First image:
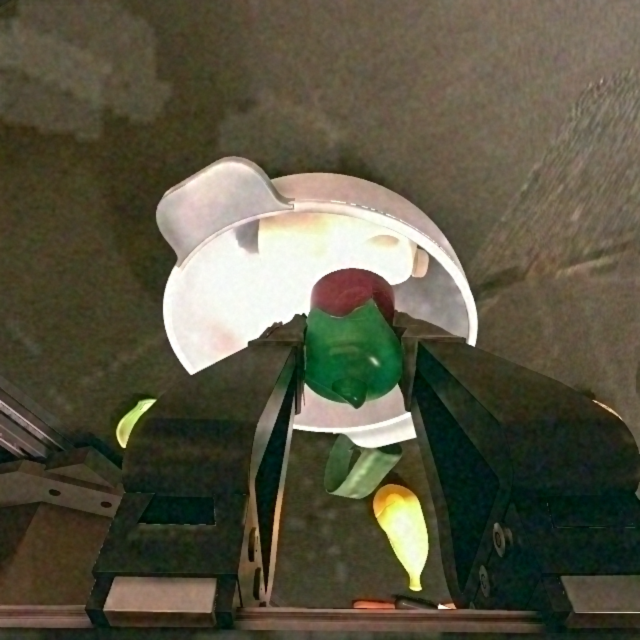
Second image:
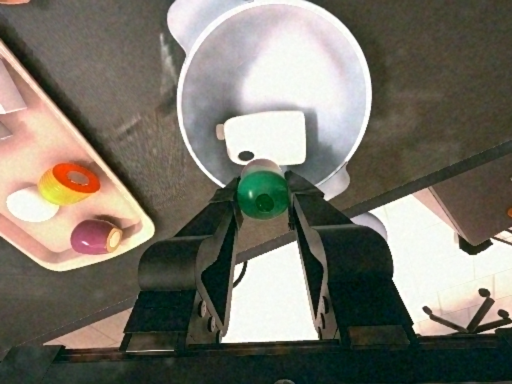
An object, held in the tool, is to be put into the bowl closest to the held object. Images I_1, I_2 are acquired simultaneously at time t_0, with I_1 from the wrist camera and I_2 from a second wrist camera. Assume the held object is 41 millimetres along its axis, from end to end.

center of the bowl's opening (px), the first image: (317, 342)
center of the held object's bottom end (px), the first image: (352, 297)
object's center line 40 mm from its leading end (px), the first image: (350, 403)
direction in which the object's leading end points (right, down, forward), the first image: [0.06, -0.74, 0.67]
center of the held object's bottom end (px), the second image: (261, 177)
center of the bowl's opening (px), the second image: (274, 119)
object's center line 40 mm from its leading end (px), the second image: (264, 207)
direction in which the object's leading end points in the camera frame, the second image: [-0.01, -0.43, 0.90]
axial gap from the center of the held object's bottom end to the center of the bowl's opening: 12.4 mm
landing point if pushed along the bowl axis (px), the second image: (260, 169)
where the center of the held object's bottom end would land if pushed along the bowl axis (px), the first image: (352, 274)
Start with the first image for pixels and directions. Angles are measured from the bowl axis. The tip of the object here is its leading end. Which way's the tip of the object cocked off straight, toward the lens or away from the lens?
Toward
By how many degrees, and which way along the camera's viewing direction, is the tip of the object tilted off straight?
5° toward the camera
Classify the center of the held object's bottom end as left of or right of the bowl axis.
right
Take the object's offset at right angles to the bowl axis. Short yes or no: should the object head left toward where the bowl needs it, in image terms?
Yes
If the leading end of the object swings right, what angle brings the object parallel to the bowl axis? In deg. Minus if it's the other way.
1
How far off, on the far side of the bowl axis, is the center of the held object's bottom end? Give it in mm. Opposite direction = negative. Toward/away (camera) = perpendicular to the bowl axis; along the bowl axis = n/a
-34.2
